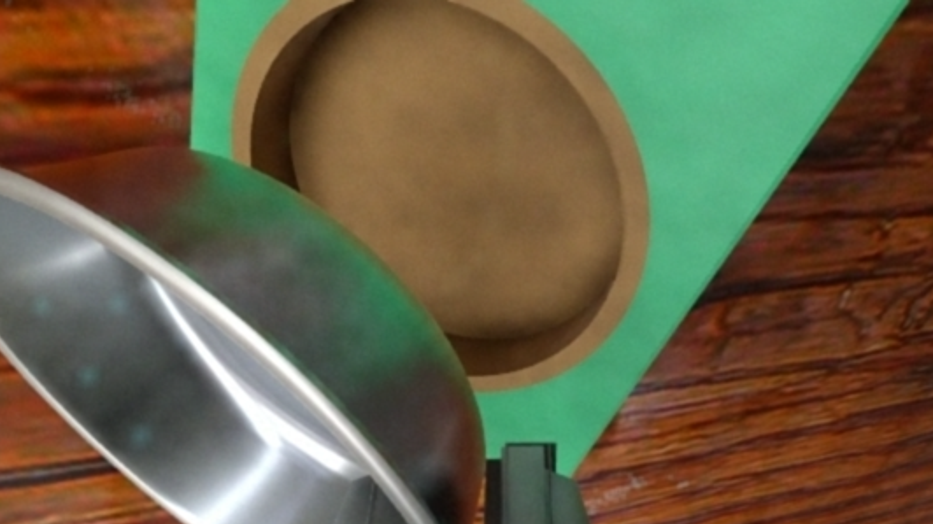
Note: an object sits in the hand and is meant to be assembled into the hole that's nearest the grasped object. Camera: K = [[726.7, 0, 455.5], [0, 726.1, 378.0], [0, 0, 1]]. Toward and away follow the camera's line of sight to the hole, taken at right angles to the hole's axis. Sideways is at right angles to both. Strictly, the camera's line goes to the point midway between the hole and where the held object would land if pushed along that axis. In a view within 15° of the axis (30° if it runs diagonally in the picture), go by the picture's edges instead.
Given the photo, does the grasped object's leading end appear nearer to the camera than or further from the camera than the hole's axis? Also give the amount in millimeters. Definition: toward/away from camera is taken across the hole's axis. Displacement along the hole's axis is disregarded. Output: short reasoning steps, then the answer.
Leading end at (307, 334), hole at (423, 215)
Gap along the axis ≈ 37.5 mm
Pushed straight in, it lands at (422, 212)
Its miss has a component of 1.7 px nearer to the camera
Scale that way ≈ 4.83 px/mm
Offset = 1.7 / 4.83 = 0.4 mm
Final answer: 0.4 mm nearer
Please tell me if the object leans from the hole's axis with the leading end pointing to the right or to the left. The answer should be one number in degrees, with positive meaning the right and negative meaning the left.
+1
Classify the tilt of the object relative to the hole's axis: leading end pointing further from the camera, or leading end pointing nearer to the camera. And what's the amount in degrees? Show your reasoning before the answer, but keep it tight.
If it were straight, the object would be seen about 49° from end-on
It's seen about 64° from end-on
Its tail end leans 64 - 49 = 15° further from the camera, so its leading end points nearer to the camera
Final answer: 15 degrees nearer
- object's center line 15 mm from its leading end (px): (229, 415)
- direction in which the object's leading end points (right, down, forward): [0.52, -0.68, 0.51]
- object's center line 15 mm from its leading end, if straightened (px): (241, 405)
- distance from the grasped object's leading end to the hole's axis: 0.6 mm
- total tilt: 15 degrees
